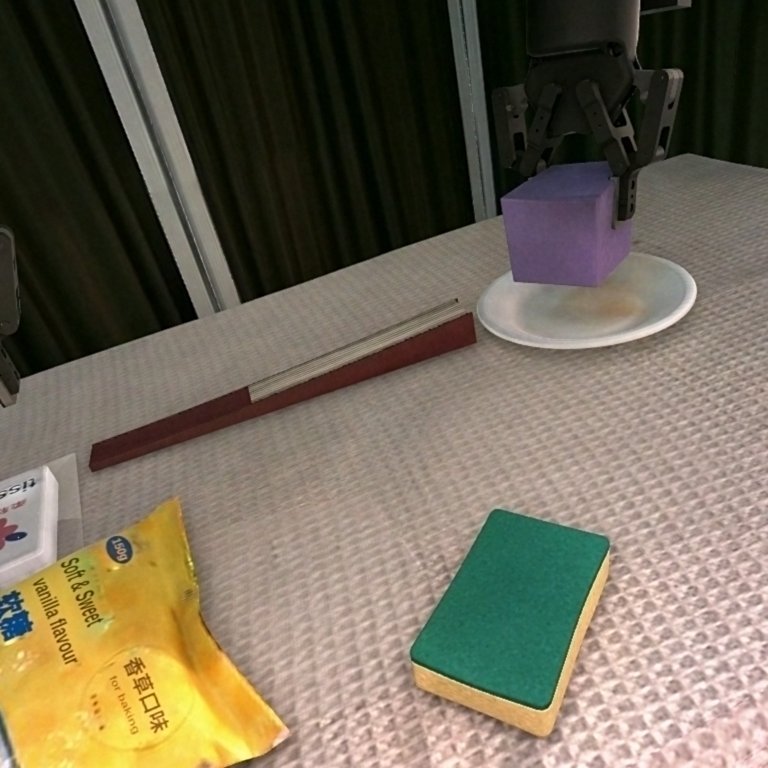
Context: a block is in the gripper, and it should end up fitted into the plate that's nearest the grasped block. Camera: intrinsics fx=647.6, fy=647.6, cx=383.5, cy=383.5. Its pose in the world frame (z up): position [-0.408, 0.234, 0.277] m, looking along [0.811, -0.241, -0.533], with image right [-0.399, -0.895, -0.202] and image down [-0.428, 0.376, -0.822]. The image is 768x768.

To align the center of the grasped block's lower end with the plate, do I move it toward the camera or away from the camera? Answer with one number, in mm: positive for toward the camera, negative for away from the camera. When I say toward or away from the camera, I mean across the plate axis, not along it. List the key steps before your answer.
Bottom at (572,267), plate at (578,293)
Gap along the axis ≈ 28.7 mm
Pushed straight in, it lands at (574,299)
Its miss has a component of 5.3 px toward the camera
Scale that way ≈ 0.55 px/mm
Offset = 5.3 / 0.55 = 9.6 mm
=> -9.6
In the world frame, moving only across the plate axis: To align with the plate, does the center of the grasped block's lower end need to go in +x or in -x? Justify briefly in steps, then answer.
Move right ≈ 3.4 mm, along [-0.60, -0.80, 0.00]
Move away from the camera ≈ 9.6 mm, along [0.80, -0.60, 0.00]
x: 3.4 × -0.6 + 9.6 × 0.8 = 5.6 mm
=> +x
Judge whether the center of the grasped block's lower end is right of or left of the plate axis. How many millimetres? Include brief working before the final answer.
Bottom at (572,267), plate at (578,293)
Gap along the axis ≈ 28.7 mm
Pushed straight in, it lands at (574,299)
Its miss has a component of 4.3 px left
Scale that way ≈ 1.26 px/mm
Offset = 4.3 / 1.26 = 3.4 mm
=> left, 3.4 mm
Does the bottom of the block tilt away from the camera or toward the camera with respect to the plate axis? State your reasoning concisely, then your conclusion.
If it were straight, the block would be seen about 65° from end-on
It's seen about 63° from end-on
Its back end leans 65 - 63 = 2° toward the camera, so its bottom points away from the camera
=> away
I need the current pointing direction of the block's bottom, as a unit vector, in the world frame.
[0.01, -0.05, -1.00]
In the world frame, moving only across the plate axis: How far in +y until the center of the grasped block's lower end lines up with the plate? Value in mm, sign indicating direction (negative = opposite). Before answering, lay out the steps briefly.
Move right ≈ 3.4 mm, along [-0.60, -0.80, 0.00]
Move away from the camera ≈ 9.6 mm, along [0.80, -0.60, 0.00]
y: 3.4 × -0.8 + 9.6 × -0.6 = -8.5 mm
=> -8.5
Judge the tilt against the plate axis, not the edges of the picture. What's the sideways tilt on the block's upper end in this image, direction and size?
Left, 2°
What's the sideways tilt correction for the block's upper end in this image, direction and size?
Right, 2°
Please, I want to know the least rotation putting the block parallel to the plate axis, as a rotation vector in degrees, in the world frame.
[3, 1, 0]
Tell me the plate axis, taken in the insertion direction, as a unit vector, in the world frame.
[0.00, 0.00, -1.00]
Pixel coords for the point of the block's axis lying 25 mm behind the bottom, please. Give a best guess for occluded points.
(570,238)
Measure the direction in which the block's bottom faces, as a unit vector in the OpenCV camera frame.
[0.24, 0.79, 0.56]
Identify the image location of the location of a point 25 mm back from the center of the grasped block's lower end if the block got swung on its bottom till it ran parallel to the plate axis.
(571,237)
